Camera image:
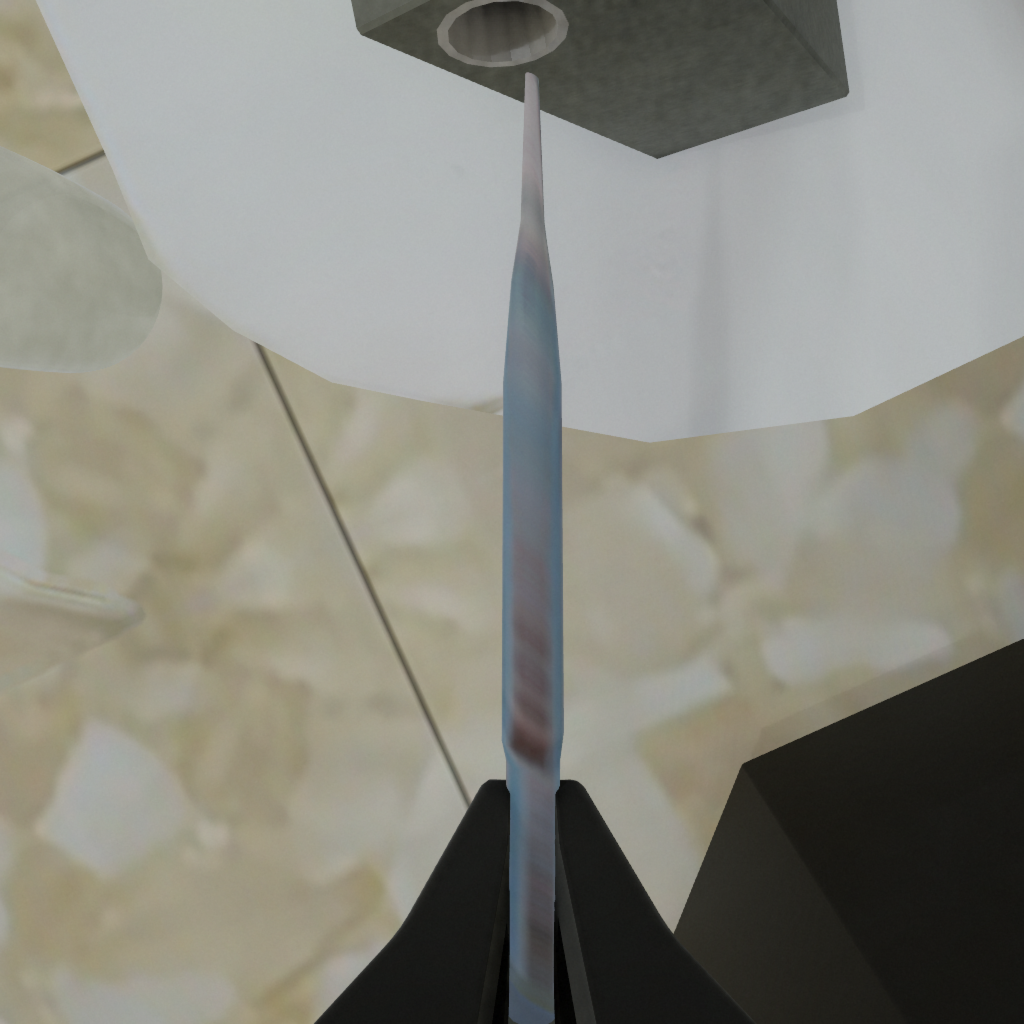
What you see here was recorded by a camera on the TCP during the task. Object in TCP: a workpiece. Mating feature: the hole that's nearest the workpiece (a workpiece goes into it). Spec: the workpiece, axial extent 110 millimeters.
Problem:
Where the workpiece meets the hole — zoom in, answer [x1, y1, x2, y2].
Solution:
[250, 0, 710, 460]
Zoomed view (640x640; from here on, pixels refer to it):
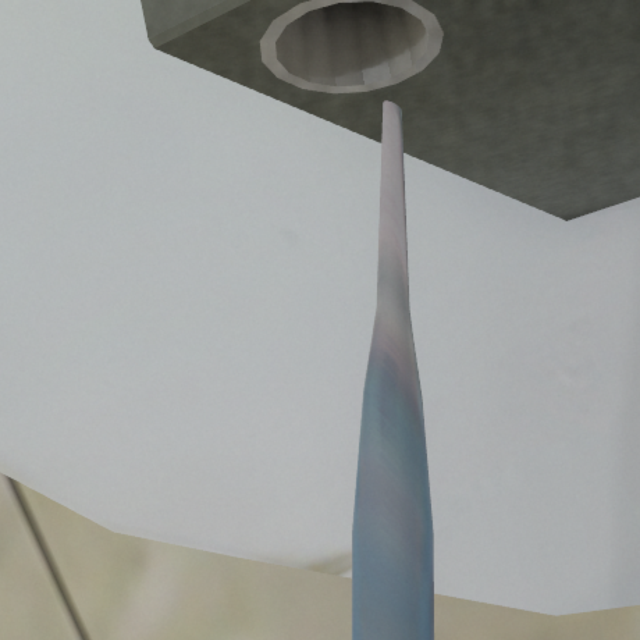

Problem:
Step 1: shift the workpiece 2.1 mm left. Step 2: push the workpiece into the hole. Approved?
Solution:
No. Tilt the workpiece's rear end 10.4° right, pivoting on its leading end. Then make that move, and push it straight in.

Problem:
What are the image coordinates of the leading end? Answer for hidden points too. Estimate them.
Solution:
(392, 107)

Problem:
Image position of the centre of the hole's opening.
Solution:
(353, 47)

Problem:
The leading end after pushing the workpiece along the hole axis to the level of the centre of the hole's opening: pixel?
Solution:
(382, 49)

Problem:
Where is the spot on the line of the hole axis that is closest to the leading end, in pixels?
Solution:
(363, 105)
